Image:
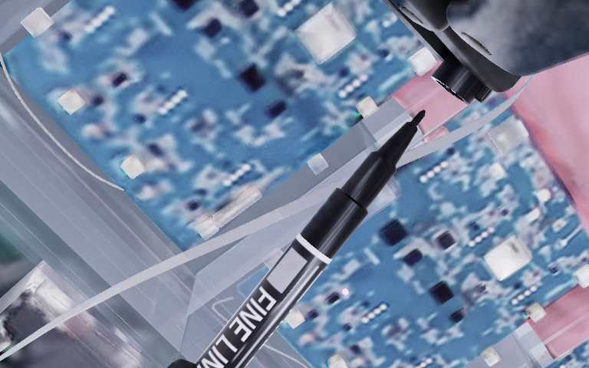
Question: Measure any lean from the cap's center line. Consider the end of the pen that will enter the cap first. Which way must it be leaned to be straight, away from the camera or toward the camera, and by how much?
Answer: Toward the camera, 9°
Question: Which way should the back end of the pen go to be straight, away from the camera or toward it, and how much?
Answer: Away from the camera, 9 degrees.
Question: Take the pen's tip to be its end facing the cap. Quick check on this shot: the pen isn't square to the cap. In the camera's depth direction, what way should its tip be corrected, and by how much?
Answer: Toward the camera, 9°
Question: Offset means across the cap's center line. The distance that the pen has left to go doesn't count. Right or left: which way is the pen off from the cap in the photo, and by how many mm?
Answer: Left, 2 mm
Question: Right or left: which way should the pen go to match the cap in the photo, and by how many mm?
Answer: Right, 2 mm
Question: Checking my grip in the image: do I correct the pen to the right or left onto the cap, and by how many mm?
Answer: Right, 2 mm
